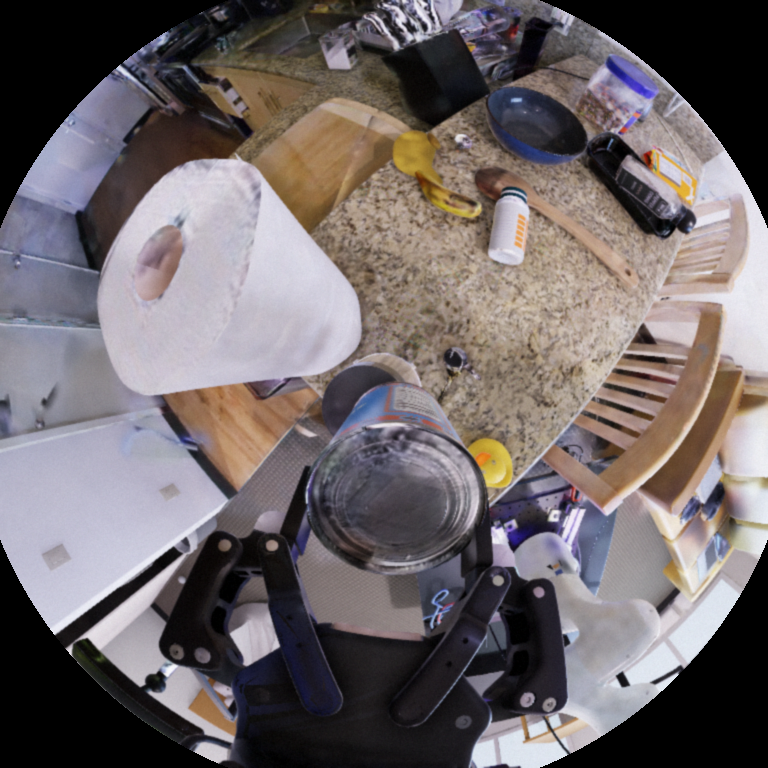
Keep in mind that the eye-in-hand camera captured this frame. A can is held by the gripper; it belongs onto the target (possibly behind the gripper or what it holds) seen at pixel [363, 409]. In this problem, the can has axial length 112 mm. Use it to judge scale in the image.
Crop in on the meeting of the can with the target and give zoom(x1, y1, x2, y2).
zoom(260, 300, 520, 560)
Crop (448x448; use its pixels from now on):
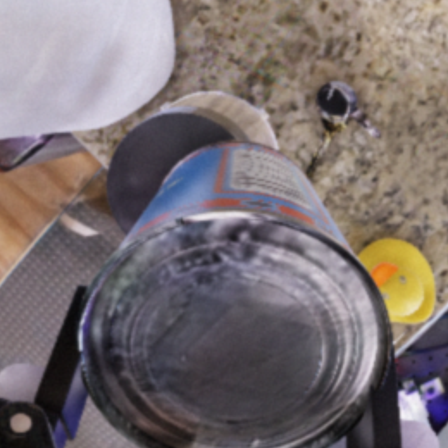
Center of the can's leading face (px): [237, 224]
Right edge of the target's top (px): [255, 190]
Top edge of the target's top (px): [177, 111]
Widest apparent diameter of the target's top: 151 px
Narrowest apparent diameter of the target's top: 146 px
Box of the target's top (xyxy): [105, 112, 253, 261]
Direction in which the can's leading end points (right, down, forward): [0.05, -0.14, 0.99]
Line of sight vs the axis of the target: 13.8°
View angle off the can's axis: 17.2°
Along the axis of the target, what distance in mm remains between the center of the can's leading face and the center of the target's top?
Hard to tell from nearly end-on: roughly 6 to 30 mm. A side view would settle it.
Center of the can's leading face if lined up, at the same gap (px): [172, 193]
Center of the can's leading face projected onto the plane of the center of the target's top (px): [238, 217]
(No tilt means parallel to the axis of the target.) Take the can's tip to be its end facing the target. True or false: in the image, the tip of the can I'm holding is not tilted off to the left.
False
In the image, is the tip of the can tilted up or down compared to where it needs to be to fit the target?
up
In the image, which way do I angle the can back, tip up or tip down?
Tip down
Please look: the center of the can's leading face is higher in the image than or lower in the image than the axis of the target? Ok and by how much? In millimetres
13 mm lower
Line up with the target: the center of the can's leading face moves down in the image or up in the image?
Up
